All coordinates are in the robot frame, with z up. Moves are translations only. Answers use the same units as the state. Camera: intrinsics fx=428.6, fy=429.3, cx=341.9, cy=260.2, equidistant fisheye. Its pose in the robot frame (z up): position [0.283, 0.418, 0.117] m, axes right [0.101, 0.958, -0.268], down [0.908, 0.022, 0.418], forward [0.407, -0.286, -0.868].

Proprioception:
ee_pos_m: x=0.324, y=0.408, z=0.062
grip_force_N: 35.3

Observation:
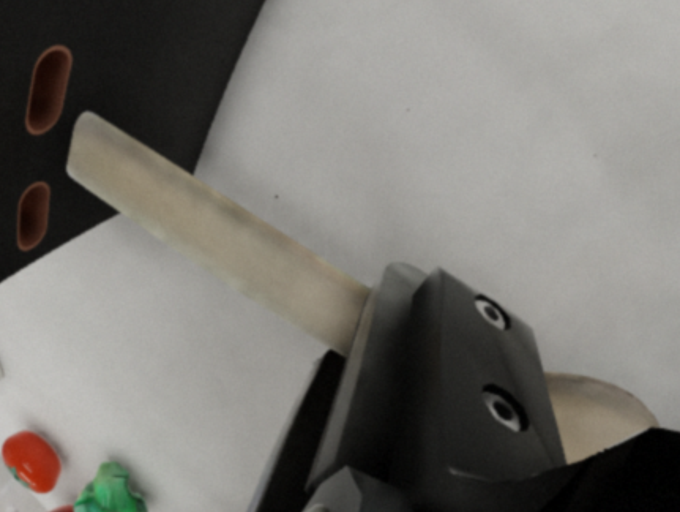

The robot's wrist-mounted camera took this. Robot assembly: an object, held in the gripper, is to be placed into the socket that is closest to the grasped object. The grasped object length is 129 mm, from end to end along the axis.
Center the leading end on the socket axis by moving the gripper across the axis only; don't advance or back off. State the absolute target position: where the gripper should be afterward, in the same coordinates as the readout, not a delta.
x=0.318, y=0.412, z=0.064

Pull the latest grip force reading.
35.3 N

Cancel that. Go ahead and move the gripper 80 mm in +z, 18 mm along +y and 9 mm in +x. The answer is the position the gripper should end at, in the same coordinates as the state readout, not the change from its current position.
x=0.333, y=0.426, z=0.142
